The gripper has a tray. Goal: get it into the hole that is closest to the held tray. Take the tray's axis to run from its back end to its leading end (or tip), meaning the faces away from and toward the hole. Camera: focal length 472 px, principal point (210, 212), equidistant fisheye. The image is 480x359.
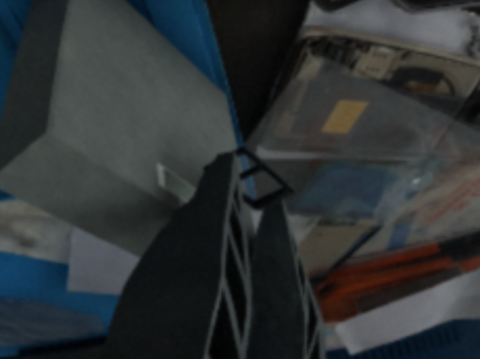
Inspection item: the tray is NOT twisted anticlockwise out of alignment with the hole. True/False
False

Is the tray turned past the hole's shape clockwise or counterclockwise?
counterclockwise

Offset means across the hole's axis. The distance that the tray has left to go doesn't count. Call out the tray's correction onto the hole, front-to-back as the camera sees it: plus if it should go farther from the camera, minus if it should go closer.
-7.5 mm

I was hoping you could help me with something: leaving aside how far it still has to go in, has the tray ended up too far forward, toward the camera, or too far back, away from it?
back
